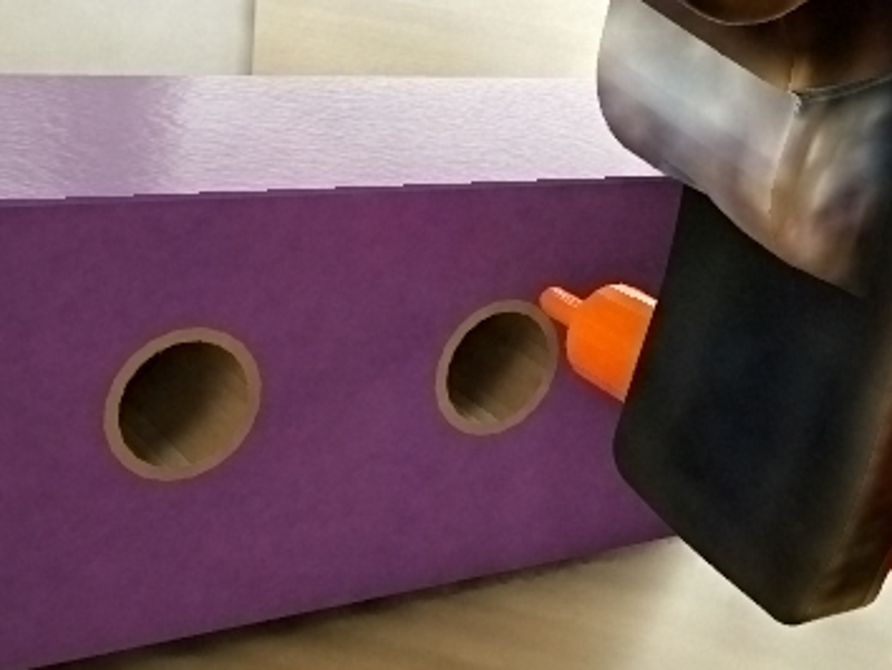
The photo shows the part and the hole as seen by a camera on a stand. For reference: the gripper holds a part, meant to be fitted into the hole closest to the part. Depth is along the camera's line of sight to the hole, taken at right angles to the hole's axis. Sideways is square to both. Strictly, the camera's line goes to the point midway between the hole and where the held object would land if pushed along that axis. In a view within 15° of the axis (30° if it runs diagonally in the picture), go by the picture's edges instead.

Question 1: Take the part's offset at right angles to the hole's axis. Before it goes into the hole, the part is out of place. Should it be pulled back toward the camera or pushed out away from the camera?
Pushed out
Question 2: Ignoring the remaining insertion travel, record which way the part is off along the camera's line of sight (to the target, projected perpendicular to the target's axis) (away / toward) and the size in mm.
Toward, 4 mm
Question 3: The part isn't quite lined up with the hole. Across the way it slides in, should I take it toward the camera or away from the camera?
away
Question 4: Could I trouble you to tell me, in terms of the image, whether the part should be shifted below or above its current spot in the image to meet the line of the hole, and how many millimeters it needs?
Below, 8 mm
